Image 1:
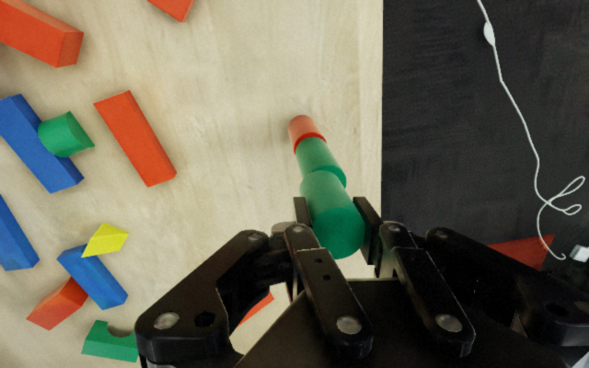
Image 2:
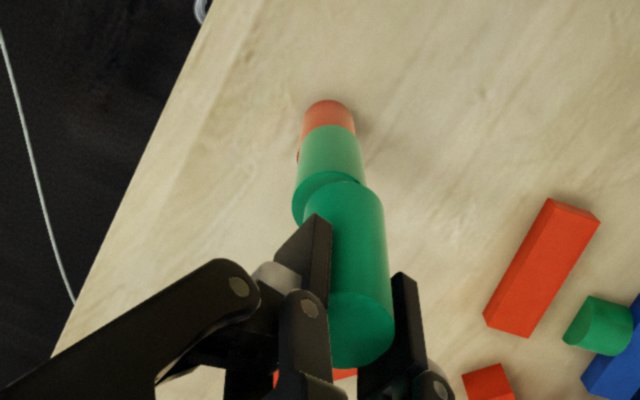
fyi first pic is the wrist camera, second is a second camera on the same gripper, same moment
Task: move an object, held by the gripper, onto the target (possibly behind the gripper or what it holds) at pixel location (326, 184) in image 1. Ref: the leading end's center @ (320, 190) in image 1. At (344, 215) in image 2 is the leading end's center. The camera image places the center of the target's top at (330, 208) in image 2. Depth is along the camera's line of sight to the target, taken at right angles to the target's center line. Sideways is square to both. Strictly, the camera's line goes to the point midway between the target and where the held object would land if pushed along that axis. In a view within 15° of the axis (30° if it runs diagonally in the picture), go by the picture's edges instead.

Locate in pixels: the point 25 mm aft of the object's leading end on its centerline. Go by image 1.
(326, 205)
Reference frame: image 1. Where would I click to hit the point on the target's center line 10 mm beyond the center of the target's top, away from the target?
(329, 191)
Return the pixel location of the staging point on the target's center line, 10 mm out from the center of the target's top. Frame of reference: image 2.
(330, 220)
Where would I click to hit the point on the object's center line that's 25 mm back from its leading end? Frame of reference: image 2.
(343, 256)
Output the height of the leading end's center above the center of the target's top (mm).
3.9
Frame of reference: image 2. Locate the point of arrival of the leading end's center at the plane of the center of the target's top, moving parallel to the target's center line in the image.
(344, 210)
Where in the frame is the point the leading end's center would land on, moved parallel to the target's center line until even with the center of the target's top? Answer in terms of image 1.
(319, 187)
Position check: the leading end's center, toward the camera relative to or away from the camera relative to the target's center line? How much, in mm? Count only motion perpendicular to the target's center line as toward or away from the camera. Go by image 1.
0.3 mm away
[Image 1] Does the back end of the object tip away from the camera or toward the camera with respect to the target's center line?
toward
